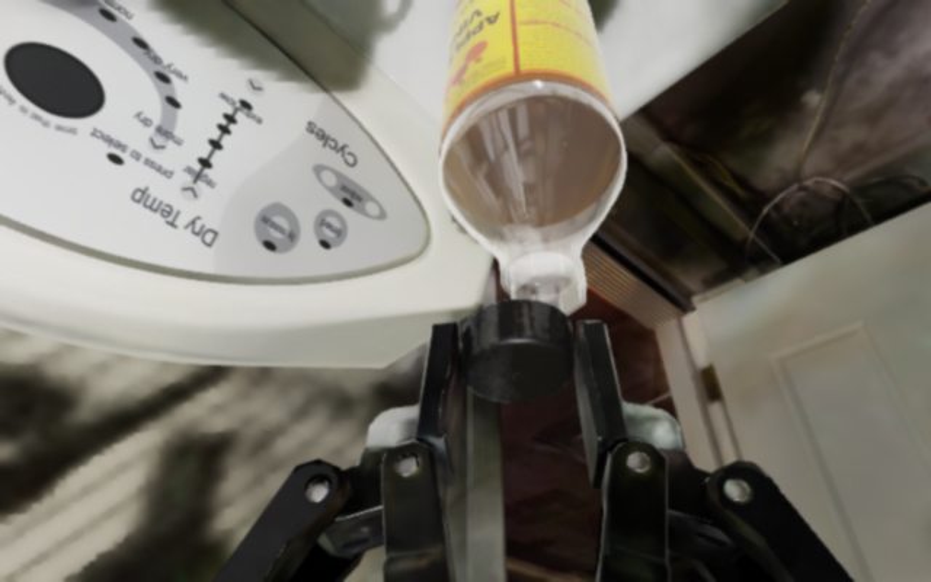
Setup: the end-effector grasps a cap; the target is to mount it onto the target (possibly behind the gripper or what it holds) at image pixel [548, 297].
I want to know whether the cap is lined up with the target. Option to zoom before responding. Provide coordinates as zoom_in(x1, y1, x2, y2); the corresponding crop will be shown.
zoom_in(370, 150, 670, 450)
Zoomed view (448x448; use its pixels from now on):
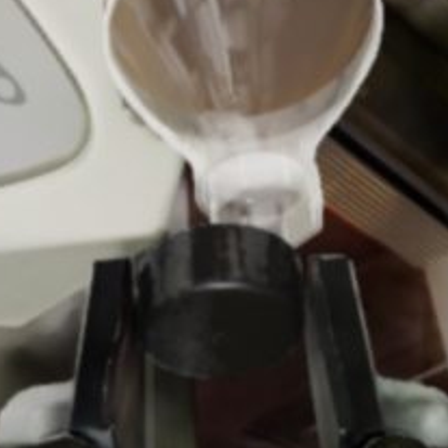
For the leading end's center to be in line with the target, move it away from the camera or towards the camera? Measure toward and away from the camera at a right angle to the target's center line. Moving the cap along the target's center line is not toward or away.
Away
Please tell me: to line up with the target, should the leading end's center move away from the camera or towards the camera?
Away
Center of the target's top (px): [266, 220]
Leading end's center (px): [218, 275]
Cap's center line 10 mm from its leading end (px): [221, 321]
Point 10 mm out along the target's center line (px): [270, 258]
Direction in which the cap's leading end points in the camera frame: [0.01, -0.75, 0.66]
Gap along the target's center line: 23.4 mm
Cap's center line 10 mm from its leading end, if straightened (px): [221, 321]
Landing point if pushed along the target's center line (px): [212, 180]
